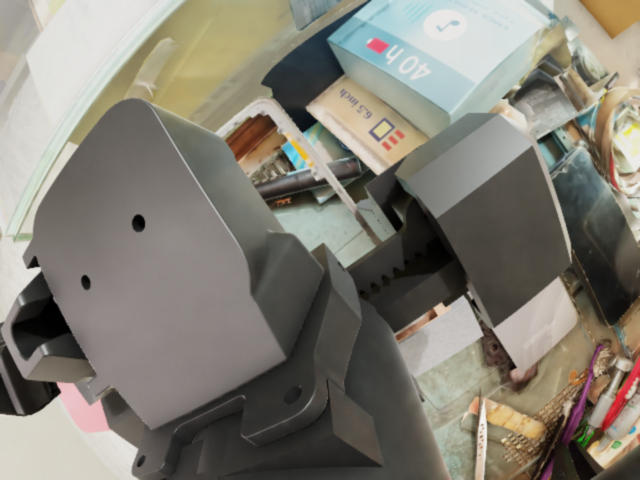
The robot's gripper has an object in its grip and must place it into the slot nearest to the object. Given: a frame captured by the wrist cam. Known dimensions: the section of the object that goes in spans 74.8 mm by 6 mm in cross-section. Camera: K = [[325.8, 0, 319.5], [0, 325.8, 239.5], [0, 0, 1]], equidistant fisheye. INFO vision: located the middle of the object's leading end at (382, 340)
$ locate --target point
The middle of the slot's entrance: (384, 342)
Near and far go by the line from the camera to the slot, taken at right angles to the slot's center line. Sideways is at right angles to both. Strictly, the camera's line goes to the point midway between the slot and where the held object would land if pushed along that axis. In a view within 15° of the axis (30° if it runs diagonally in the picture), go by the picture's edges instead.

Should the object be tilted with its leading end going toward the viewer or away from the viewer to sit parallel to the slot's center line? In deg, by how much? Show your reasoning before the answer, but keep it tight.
Leading end at (382, 340)
50 mm back along its center line: (339, 291)
If it were straight, that would be at (342, 293)
The difference has a component of 2.9 px away from the viewer
At about 0.92 px/mm, that's 2.9 / 0.92 = 3.2 mm
Its back end leans asin(3.2 / 50) = 4° that way, so its leading end points toward the viewer
Final answer: Away, 4 degrees

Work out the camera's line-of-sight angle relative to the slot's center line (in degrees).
46 degrees

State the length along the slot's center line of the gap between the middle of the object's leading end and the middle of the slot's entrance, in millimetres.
2.4 mm

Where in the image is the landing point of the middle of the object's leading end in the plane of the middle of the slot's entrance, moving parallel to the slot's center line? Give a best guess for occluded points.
(383, 342)

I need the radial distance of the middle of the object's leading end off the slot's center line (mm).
0.5 mm

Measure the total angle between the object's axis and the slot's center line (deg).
4 degrees
